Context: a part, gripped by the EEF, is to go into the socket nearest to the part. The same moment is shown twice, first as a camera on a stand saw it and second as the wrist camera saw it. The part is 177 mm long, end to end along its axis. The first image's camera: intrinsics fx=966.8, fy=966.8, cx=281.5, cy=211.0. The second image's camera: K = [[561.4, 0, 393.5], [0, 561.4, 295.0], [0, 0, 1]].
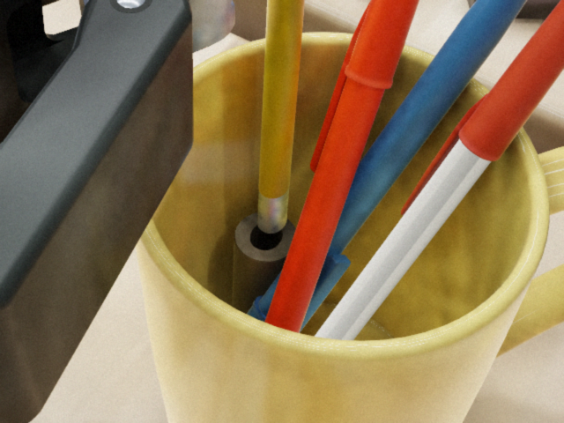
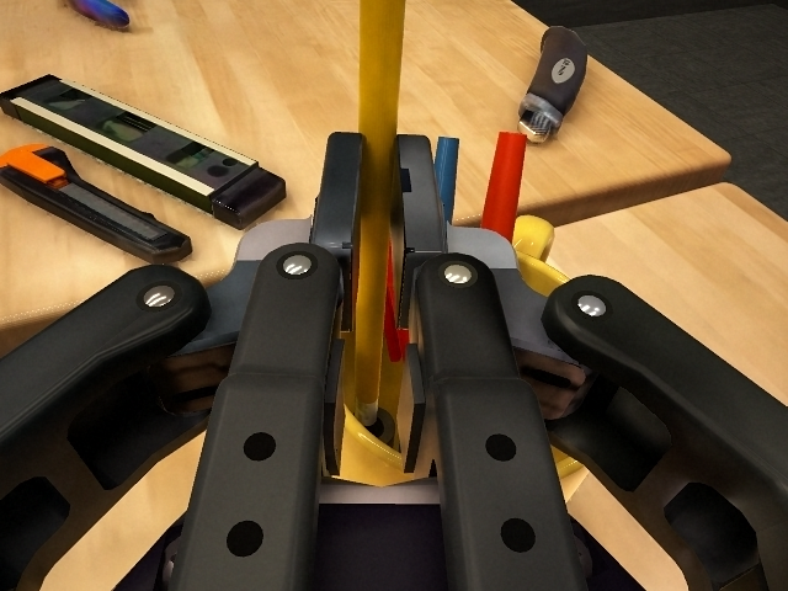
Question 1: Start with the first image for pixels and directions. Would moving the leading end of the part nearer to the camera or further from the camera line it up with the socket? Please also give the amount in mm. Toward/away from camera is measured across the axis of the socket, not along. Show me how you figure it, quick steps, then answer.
The first image: lower end at (271, 223), socket at (266, 236)
The second image: lower end at (365, 416), socket at (371, 426)
Let g be the gap along the axis, d the offset away from the first image's camera, and s the offset to the right in the first image
s ≈ 1.1 mm
In the first image it looks 3.4 mm out along the axis: 0.61 g + 0.79 d = 3.4
In the second image it looks -2.3 mm across the axis (right is positive): -0.82 d + 0.57 s = -2.3
Solving: g = 1.0 mm, d = 3.6 mm
Answer: nearer, 3.6 mm
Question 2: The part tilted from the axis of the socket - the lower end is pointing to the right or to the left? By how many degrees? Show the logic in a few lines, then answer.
Lower end at (271, 223)
50 mm back along its center line: (280, 80)
If it were straight, that would be at (283, 81)
The difference has a component of 3.1 px to the left
At about 4.55 px/mm, that's 3.1 / 4.55 = 0.7 mm
Its top leans asin(0.7 / 50) = 1° that way, so its lower end points to the right
Answer: right, 1 degree
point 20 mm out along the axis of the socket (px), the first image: (270, 185)
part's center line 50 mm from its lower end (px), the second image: (369, 322)
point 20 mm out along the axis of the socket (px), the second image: (374, 393)
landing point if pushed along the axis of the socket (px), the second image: (365, 418)
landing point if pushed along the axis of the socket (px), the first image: (271, 225)
